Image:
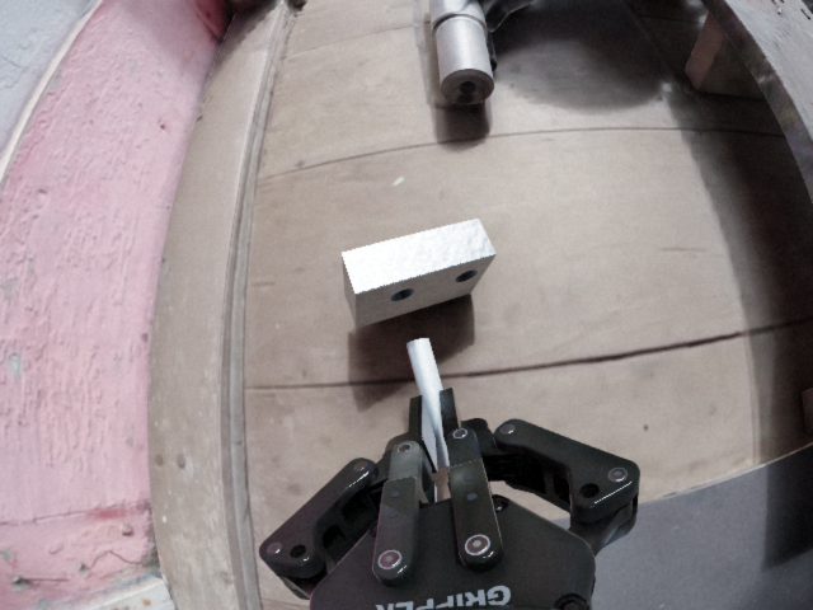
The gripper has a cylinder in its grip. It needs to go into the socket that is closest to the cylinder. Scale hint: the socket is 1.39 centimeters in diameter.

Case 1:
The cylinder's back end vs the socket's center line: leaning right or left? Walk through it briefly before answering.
Leading end at [417, 341]
50 mm back along its center line: [442, 434]
If it were straight, that would be at [452, 431]
The difference has a component of 9.9 px left
At about 1.99 px/mm, that's 9.9 / 1.99 = 5.0 mm
Its back end leans asin(5.0 / 50) = 6° that way, so its leading end points right
So: Left
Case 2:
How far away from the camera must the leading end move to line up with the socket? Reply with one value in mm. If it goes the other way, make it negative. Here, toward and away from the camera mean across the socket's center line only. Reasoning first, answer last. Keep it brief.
Leading end at [417, 341], socket at [402, 295]
Gap along the axis ≈ 26.8 mm
Pushed straight in, it lands at [399, 296]
Its miss has a component of 0.2 px away from the camera
Scale that way ≈ 0.62 px/mm
Offset = 0.2 / 0.62 = 0.3 mm
So: -0.3
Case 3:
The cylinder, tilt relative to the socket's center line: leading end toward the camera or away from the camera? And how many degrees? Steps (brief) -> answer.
If it were straight, the cylinder would be seen about 78° from end-on
It's seen about 80° from end-on
Its back end leans 80 - 78 = 2° away from the camera, so its leading end points toward the camera
So: Toward, 2°
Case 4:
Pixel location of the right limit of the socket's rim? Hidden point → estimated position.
[414, 290]
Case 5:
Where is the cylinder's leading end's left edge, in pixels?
[406, 344]
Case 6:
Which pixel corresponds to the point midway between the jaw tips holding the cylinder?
[436, 409]
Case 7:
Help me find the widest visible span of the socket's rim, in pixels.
26 px
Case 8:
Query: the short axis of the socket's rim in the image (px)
9 px
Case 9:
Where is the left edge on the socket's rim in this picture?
[390, 299]
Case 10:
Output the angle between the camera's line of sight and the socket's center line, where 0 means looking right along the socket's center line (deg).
70°
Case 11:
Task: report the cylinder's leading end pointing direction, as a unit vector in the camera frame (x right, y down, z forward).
[-0.25, -0.93, 0.28]
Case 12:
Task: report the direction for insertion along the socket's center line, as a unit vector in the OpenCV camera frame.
[-0.35, -0.89, 0.31]
